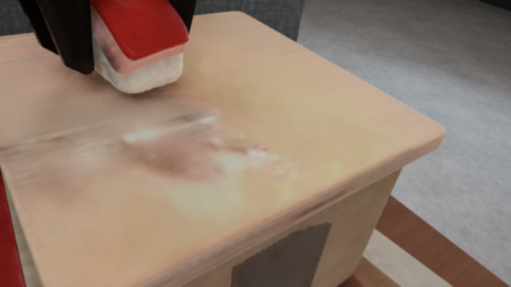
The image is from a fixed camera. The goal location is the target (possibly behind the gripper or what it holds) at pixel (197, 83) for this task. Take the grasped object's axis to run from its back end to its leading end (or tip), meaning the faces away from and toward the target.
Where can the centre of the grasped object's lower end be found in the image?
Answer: [124, 61]

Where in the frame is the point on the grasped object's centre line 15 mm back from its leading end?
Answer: [123, 27]

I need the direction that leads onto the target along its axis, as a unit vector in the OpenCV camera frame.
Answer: [-0.12, 0.80, 0.59]

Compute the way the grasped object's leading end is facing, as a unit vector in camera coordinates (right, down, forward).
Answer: [-0.18, 0.75, 0.63]

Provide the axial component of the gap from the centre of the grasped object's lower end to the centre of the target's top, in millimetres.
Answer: 6

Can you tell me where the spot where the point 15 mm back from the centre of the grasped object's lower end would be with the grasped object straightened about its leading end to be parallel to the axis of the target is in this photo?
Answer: [121, 26]

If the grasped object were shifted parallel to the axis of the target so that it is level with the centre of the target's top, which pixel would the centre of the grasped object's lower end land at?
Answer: [126, 75]

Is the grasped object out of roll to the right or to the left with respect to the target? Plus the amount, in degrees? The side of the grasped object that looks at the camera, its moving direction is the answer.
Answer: 9° right

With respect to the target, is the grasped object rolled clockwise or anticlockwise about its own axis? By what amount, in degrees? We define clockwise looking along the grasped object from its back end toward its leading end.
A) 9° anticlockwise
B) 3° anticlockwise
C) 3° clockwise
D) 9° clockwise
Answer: A

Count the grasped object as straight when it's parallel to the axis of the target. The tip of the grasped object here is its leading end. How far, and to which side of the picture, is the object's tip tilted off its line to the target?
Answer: 3° to the left

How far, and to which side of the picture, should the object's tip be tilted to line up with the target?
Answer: 3° to the right

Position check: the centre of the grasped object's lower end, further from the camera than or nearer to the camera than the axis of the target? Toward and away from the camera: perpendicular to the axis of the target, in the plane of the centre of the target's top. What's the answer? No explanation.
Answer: further

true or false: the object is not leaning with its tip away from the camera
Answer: false

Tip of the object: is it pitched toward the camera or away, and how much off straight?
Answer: Away, 4°

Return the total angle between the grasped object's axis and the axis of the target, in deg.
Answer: 5
